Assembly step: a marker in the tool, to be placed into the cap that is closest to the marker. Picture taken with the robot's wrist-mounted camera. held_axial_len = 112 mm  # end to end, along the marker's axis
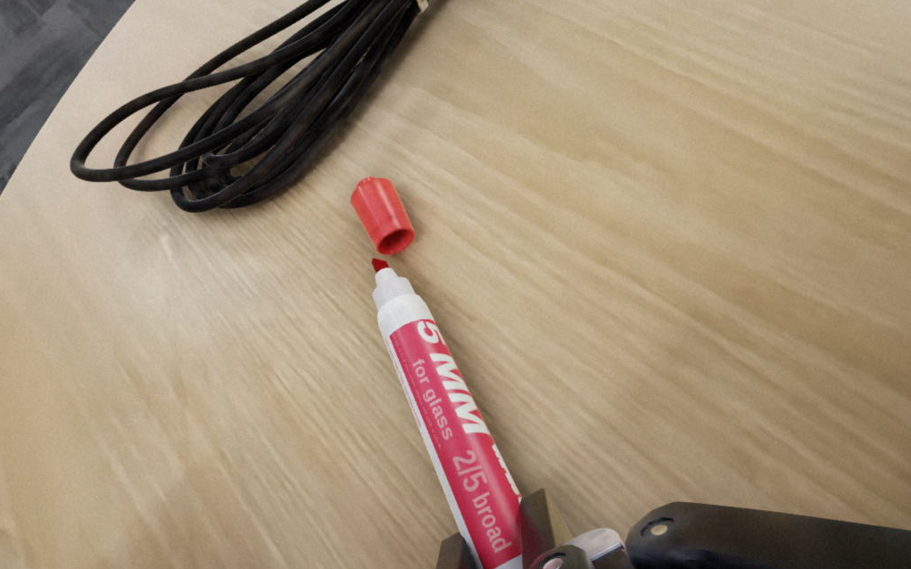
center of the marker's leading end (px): [375, 259]
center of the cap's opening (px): [395, 241]
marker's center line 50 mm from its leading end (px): [434, 392]
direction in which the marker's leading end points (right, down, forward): [-0.38, -0.71, 0.59]
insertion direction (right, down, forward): [-0.40, -0.74, 0.55]
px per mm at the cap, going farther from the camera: 1.5
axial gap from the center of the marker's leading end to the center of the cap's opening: 6 mm
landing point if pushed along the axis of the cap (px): [368, 245]
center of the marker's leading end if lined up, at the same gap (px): [402, 256]
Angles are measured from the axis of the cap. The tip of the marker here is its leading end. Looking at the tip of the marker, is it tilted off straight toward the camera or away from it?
Away
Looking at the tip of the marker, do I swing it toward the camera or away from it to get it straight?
Toward
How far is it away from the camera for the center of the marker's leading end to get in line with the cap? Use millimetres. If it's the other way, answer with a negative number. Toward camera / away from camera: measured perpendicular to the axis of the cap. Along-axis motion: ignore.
6
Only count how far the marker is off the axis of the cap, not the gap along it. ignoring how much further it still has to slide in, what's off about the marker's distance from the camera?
it's too close
